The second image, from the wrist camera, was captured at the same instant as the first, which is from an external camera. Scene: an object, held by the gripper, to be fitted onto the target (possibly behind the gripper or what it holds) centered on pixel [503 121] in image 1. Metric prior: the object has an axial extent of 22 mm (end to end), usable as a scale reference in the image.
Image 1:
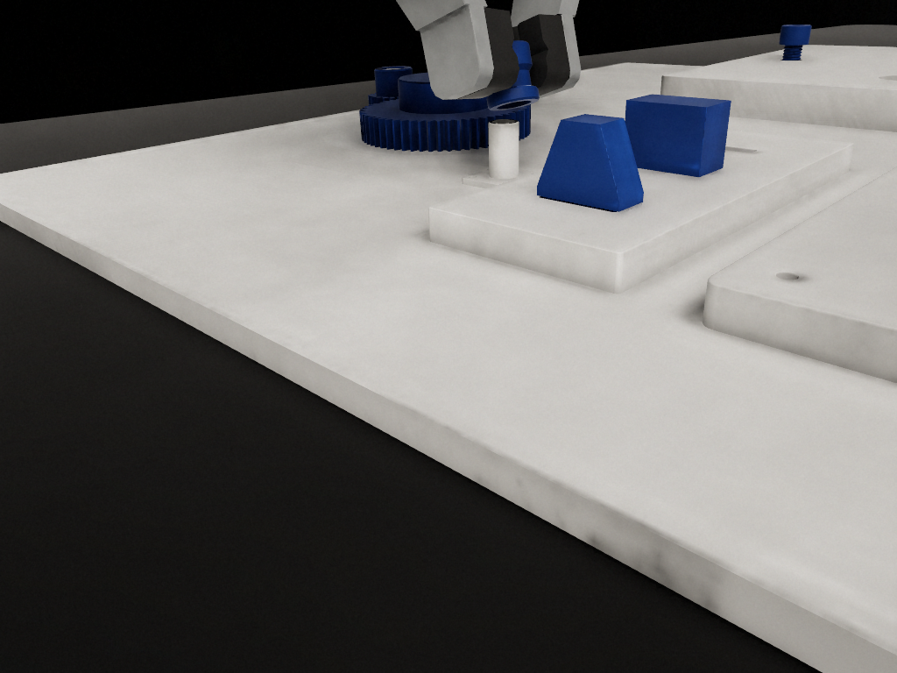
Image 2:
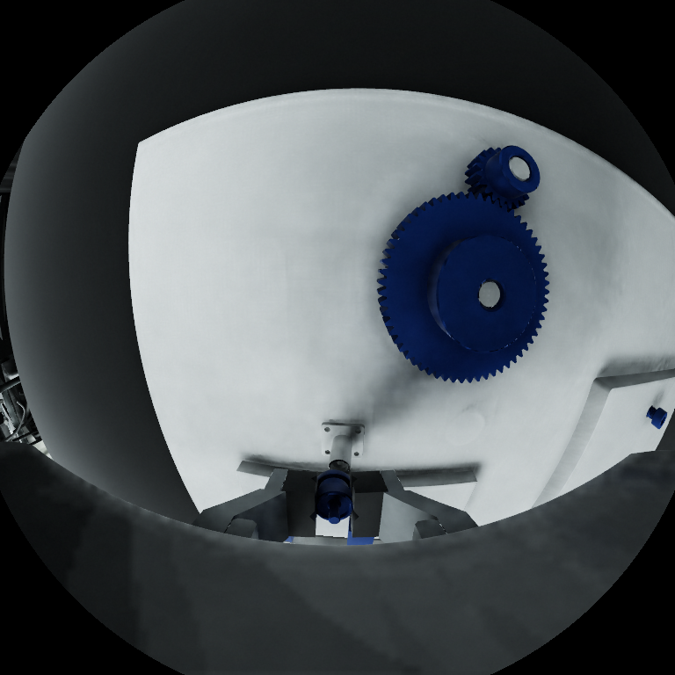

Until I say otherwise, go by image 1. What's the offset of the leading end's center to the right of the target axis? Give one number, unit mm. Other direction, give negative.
3
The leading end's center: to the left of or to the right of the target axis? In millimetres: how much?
3 mm right
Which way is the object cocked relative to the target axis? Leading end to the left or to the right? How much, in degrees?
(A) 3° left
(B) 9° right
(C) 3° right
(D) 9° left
B
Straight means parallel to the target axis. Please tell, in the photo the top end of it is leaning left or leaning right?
left
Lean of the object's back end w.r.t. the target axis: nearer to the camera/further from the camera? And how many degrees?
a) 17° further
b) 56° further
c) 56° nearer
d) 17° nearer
a
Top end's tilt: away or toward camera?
away
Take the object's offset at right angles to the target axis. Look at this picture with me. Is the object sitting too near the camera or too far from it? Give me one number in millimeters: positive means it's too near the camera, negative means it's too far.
+4 mm
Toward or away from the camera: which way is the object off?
Toward the camera
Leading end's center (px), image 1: [514, 104]
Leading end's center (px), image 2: [333, 484]
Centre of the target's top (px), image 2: [339, 466]
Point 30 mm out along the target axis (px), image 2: [329, 535]
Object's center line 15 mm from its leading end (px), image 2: [334, 508]
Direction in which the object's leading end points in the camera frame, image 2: [-0.02, 0.03, 1.00]
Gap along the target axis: 5 mm
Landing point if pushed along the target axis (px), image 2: [334, 475]
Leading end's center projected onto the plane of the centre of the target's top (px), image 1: [514, 124]
